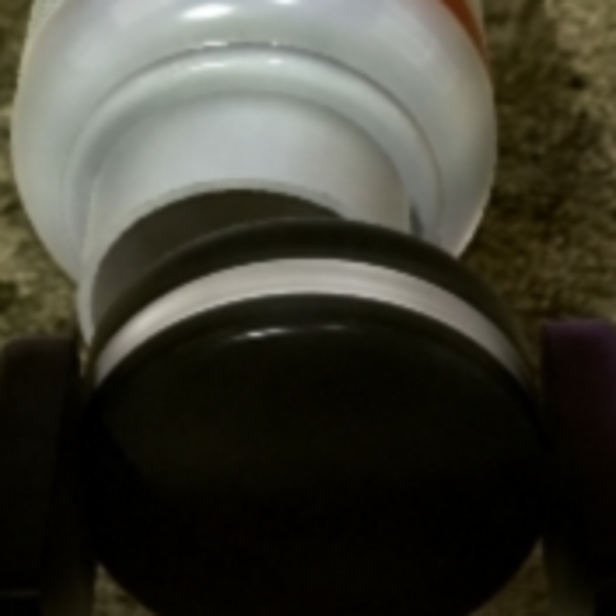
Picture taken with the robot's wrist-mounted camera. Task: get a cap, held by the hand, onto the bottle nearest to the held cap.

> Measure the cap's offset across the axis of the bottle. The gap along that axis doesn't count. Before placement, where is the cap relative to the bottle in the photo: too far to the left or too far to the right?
It's too far to the right.

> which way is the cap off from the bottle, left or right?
right

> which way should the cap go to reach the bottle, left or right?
left
